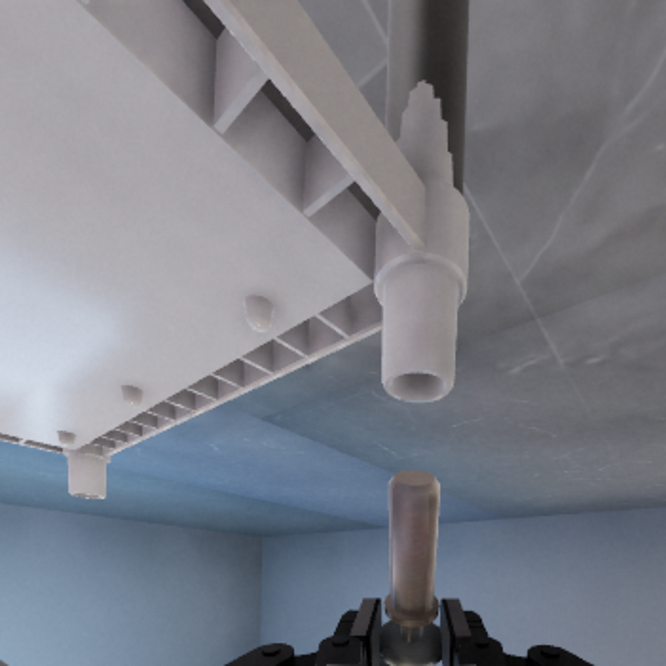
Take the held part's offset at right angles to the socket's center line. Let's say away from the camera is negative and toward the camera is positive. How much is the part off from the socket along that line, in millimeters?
+2.9 mm
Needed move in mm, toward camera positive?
-2.9 mm
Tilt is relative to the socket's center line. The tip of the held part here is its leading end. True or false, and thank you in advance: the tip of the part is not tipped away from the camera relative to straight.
True
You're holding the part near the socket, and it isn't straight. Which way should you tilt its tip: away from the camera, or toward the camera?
away
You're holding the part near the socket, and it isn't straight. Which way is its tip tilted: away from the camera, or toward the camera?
toward
